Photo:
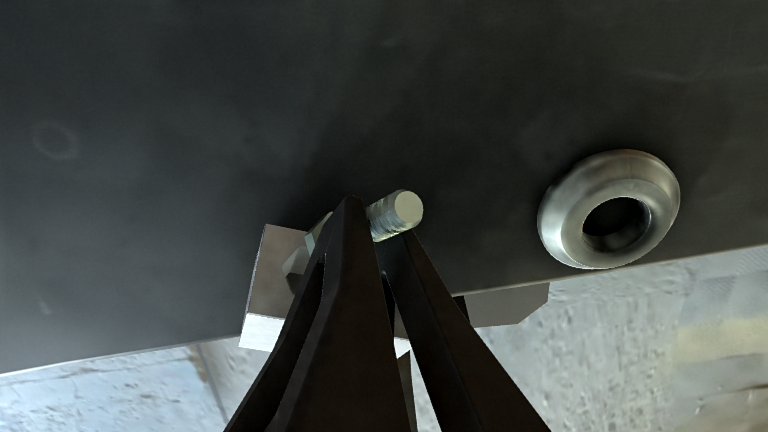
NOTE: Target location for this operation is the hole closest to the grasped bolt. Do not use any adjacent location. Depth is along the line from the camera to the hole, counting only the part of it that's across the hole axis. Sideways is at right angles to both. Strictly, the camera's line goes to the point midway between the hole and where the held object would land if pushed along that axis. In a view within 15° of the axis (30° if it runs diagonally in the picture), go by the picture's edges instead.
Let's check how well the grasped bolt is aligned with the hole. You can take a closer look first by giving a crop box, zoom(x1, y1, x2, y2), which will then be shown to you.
zoom(220, 90, 510, 380)
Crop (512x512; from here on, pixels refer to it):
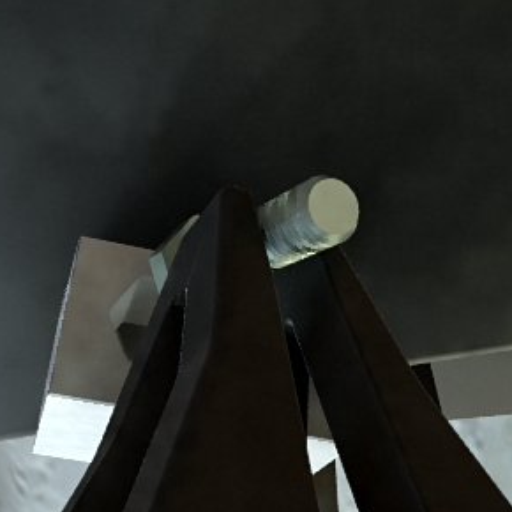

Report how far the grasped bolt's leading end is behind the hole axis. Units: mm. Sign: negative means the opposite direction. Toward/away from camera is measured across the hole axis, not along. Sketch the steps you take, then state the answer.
Leading end at (195,273), hole at (160,321)
Gap along the axis ≈ 13.8 mm
Pushed straight in, it lands at (178,305)
Its miss has a component of 22.3 px away from the viewer
Scale that way ≈ 5.72 px/mm
Offset = 22.3 / 5.72 = 3.9 mm
Answer: 3.9

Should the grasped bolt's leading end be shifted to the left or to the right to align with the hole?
left

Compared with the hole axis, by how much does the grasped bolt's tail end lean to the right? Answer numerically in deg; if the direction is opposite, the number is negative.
14

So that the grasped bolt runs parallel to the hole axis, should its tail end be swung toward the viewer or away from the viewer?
away

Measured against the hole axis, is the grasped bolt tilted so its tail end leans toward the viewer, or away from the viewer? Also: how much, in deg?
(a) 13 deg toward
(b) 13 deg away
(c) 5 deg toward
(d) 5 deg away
c

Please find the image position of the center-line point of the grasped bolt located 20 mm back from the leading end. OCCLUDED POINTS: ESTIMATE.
(250,246)

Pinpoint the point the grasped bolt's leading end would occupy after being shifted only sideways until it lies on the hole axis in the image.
(176,290)
